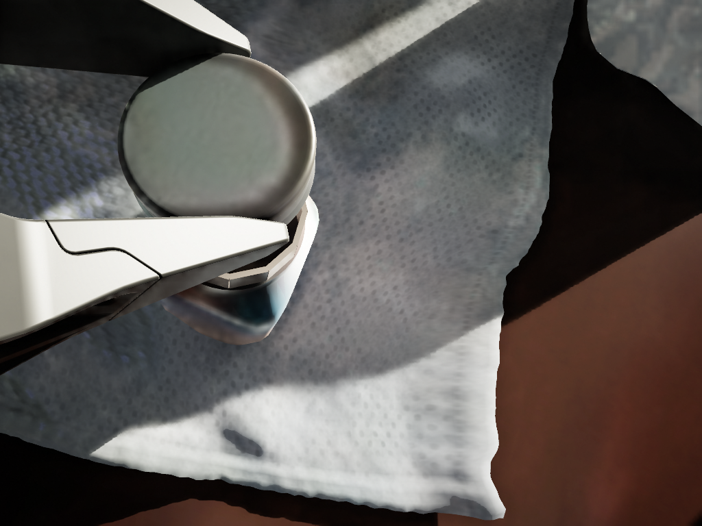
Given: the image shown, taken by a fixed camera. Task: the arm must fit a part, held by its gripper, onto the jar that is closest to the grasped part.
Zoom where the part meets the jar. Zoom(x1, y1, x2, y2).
zoom(100, 10, 420, 330)
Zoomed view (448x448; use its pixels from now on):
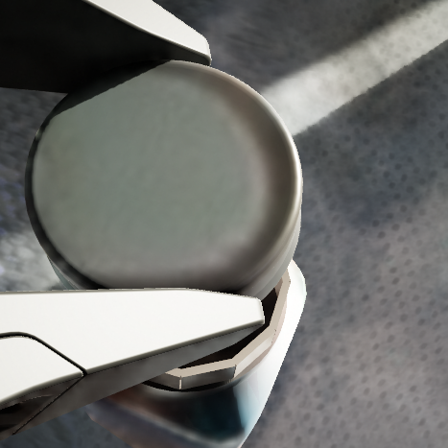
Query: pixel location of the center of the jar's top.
(186, 275)
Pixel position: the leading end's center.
(172, 213)
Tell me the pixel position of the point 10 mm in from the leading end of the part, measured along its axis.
(166, 185)
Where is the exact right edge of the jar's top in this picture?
(290, 277)
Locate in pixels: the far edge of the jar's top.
(186, 179)
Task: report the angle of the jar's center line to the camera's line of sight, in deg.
21
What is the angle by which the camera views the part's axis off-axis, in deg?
25
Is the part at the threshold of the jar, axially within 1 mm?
No
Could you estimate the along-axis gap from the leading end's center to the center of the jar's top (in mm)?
8.3
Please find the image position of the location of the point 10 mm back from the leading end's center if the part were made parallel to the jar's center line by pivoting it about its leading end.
(172, 185)
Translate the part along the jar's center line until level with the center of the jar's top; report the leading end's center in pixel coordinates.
(172, 233)
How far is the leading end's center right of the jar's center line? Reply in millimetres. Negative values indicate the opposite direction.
-2.3
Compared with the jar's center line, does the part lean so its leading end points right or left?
Right
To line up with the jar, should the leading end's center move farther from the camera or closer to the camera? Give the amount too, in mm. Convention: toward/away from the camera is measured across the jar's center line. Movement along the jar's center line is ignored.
7.7 mm closer
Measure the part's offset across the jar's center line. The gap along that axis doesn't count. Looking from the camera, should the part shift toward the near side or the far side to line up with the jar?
Near side
